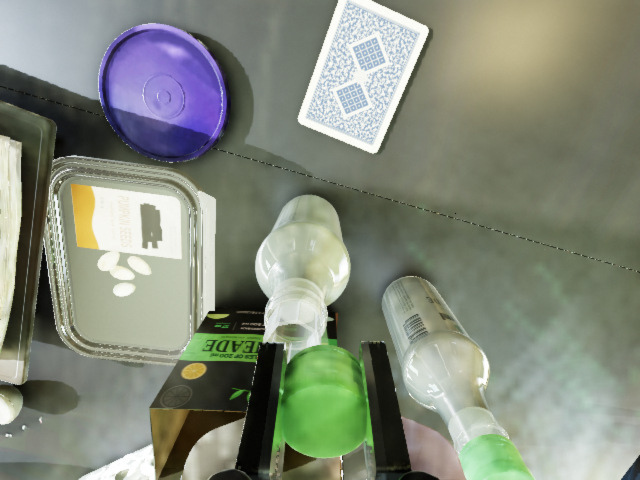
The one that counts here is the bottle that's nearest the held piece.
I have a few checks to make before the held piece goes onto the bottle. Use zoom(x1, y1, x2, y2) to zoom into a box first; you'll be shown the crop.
zoom(210, 260, 390, 440)
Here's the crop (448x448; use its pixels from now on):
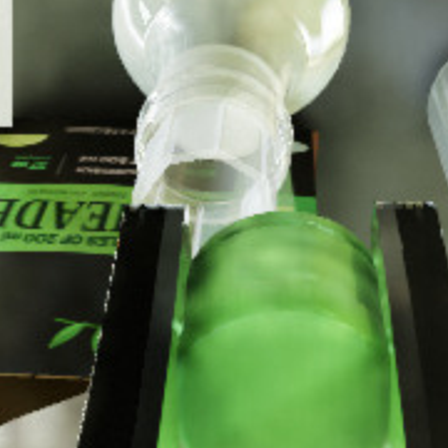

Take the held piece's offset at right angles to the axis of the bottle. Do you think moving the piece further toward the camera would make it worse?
No

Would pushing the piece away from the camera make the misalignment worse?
Yes

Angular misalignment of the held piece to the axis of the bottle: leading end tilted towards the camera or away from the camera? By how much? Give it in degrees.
0 deg
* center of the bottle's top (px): [204, 211]
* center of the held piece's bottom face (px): [283, 294]
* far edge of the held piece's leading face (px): [277, 374]
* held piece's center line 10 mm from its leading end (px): [284, 355]
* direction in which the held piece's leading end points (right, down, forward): [0.01, -0.31, 0.95]
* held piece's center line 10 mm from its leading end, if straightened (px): [284, 355]
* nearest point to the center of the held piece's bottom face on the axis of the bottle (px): [196, 272]
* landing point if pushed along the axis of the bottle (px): [283, 231]
